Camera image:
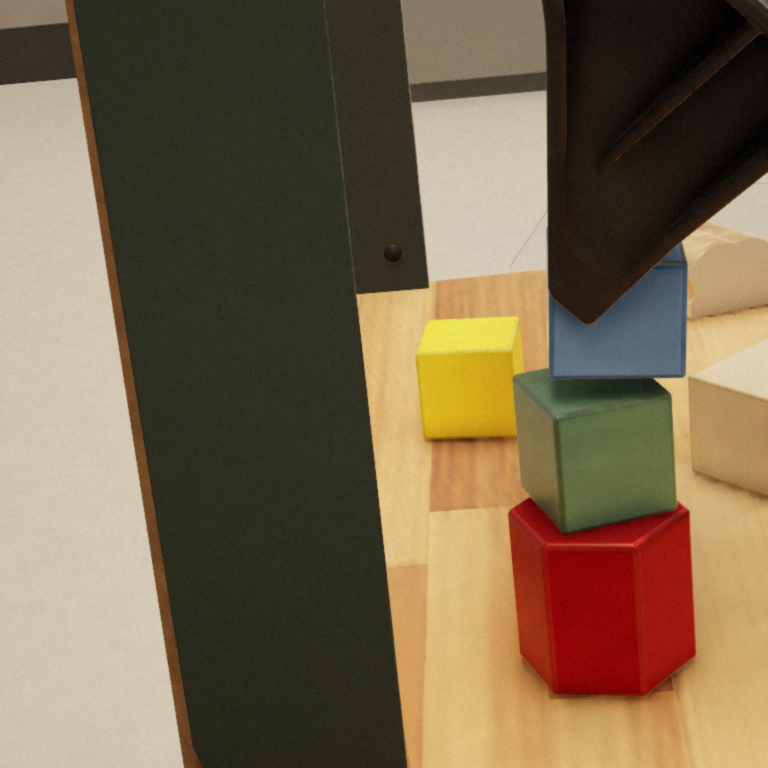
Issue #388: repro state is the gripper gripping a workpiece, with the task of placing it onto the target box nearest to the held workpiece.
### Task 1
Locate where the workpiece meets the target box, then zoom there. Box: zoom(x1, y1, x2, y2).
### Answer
zoom(408, 180, 768, 540)
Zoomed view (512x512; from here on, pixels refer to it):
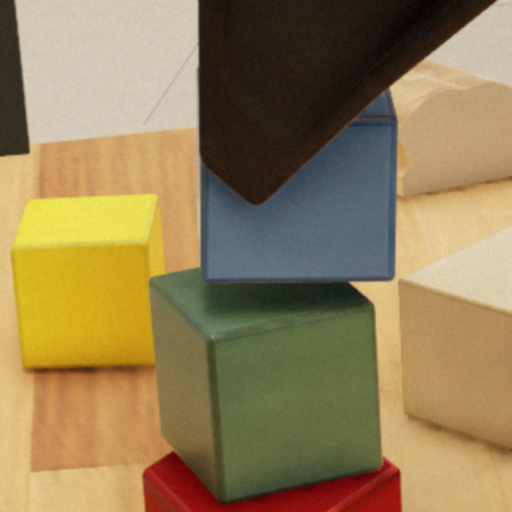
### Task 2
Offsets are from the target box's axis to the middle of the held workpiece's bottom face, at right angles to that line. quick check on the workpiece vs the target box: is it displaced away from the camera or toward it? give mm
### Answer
away from the camera, 2.0 mm
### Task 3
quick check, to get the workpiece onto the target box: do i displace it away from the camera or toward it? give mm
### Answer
toward the camera, 2.0 mm
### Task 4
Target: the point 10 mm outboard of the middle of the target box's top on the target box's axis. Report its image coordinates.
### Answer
x=255, y=231
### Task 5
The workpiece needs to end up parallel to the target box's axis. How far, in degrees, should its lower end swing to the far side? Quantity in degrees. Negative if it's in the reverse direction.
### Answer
0
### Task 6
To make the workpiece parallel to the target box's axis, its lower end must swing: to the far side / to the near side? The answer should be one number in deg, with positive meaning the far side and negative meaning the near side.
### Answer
0
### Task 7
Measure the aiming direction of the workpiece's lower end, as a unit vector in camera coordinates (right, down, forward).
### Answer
[0.04, 0.92, 0.39]
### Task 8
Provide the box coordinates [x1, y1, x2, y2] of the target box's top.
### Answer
[144, 242, 378, 338]
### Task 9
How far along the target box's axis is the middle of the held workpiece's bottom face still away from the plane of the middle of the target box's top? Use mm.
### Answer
5.4 mm
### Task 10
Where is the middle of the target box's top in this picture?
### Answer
x=258, y=288
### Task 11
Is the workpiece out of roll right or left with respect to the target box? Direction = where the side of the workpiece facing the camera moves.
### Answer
Left
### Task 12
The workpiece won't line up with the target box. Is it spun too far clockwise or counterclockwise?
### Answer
It's spun 19° too far clockwise.
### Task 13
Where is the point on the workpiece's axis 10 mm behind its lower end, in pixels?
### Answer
x=294, y=192
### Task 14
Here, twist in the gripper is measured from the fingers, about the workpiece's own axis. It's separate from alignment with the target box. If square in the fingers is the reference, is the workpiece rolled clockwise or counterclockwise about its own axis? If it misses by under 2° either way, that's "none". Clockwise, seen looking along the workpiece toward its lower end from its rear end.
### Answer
none
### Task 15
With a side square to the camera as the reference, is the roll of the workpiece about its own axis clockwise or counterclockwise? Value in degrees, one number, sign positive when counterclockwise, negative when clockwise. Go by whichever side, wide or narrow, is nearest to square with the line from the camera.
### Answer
3
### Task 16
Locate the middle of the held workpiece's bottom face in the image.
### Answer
x=293, y=250
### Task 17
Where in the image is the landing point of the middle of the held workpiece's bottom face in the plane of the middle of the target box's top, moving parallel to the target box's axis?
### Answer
x=295, y=281
